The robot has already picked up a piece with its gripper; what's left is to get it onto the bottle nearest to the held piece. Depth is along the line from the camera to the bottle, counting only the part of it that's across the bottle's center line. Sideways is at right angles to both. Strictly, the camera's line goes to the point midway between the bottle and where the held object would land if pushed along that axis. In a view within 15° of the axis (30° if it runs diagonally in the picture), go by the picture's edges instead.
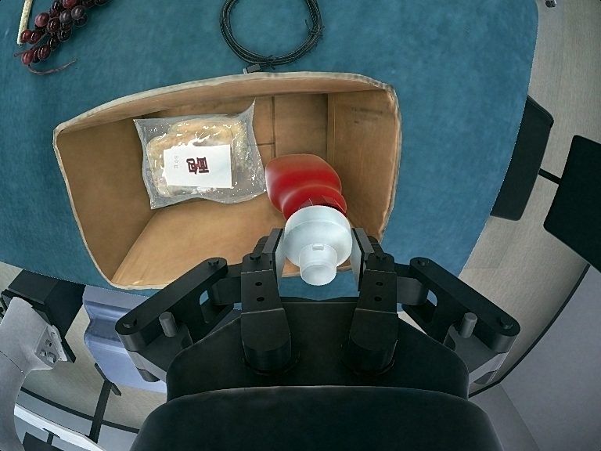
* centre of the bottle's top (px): (323, 226)
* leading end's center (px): (317, 232)
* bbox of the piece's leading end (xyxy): [284, 204, 350, 255]
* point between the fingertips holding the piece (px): (317, 246)
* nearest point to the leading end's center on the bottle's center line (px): (328, 237)
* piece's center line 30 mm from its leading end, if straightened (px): (329, 259)
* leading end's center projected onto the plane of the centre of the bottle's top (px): (312, 221)
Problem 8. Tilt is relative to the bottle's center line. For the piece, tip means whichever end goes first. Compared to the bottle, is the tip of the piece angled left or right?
Right.
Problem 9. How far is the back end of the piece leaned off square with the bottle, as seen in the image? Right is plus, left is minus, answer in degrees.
-15°
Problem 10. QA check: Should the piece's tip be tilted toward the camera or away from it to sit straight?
The tip should be tilted 6° away from the camera.
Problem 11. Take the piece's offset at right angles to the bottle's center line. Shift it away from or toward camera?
Away
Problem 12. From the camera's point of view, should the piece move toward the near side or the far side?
Toward the far side.
